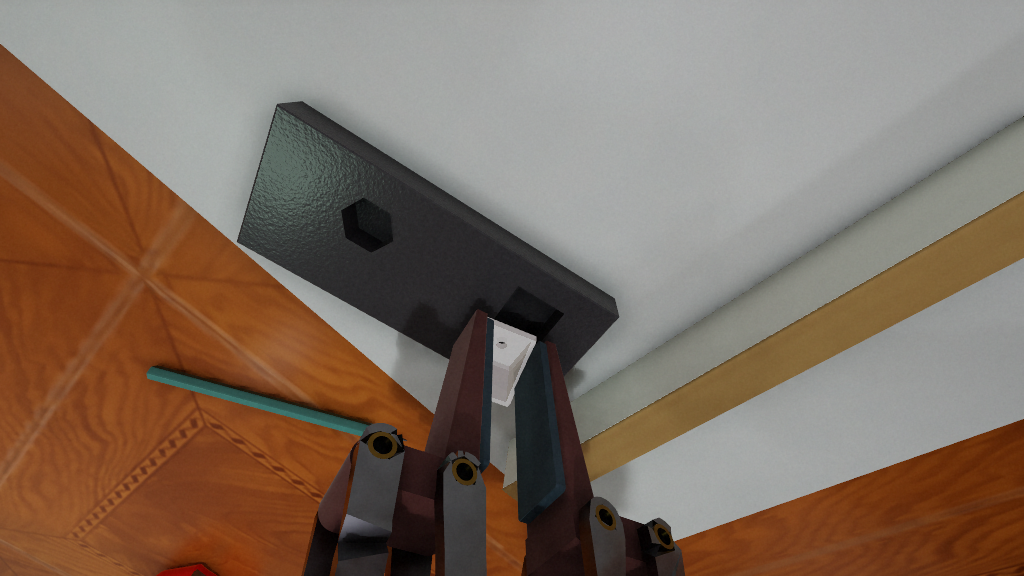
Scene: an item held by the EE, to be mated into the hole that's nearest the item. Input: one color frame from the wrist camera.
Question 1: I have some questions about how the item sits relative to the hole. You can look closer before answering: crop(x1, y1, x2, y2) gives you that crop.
crop(380, 230, 580, 430)
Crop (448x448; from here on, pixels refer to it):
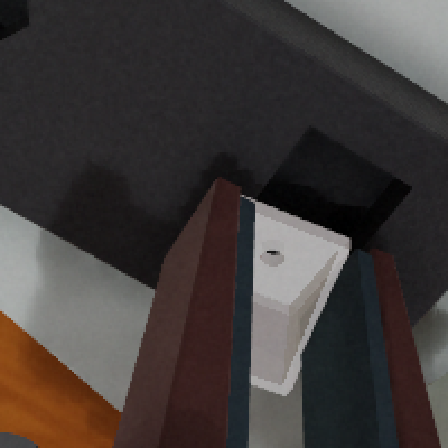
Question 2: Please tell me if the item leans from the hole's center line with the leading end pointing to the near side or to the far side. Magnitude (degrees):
Near side, 13°
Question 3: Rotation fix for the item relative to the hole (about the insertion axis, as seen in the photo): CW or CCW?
CW
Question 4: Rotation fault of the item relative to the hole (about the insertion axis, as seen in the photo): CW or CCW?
CCW
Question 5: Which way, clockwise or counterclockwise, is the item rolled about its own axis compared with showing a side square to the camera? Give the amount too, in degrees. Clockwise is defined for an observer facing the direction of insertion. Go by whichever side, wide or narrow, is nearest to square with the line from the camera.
Clockwise, 22°
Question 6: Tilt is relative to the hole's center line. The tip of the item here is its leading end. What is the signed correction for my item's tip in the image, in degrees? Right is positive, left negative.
4°
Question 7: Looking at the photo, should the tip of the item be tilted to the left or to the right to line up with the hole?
To the right.
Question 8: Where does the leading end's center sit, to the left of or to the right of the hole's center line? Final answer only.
Left
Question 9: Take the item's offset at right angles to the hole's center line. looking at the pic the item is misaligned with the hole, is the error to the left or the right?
to the left
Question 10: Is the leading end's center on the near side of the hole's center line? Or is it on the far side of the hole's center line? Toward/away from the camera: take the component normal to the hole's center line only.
Far side
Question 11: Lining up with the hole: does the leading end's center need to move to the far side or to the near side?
Near side
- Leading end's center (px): (268, 253)
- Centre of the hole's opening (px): (326, 201)
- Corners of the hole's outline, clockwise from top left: (309, 125), (412, 187), (342, 272), (244, 215)
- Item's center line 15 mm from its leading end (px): (260, 322)
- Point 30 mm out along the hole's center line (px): (311, 306)
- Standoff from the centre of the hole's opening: 0.71 cm
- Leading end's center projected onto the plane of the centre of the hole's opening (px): (273, 231)
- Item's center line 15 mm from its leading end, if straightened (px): (256, 306)
